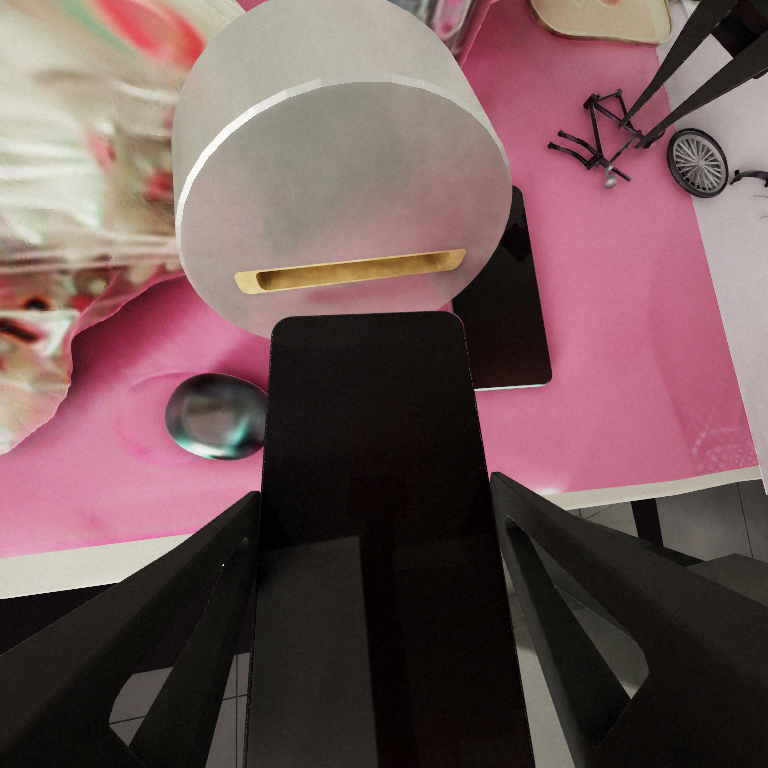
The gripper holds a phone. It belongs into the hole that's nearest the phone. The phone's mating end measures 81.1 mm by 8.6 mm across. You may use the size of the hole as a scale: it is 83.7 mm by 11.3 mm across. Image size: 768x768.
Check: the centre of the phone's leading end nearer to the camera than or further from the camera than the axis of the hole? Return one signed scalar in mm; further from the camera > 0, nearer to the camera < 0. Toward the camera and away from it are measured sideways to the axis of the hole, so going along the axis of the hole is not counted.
7.0
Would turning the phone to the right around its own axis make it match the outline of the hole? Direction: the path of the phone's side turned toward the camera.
Yes
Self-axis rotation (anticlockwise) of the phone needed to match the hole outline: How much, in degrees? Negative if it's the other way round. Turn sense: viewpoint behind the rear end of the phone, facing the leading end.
-6.6
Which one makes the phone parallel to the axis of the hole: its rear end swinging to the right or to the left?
Right
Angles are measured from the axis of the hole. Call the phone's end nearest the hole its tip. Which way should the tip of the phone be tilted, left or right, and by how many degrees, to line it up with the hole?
Left, 11.2 degrees
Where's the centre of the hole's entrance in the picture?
[359, 270]
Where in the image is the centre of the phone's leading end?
[368, 316]
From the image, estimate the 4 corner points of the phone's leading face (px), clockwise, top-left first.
[281, 314], [453, 308], [449, 318], [287, 323]
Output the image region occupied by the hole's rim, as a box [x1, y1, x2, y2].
[254, 251, 451, 291]
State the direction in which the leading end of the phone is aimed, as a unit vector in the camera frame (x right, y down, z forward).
[-0.06, -0.95, 0.32]
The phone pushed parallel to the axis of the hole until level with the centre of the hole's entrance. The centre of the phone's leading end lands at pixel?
[359, 281]
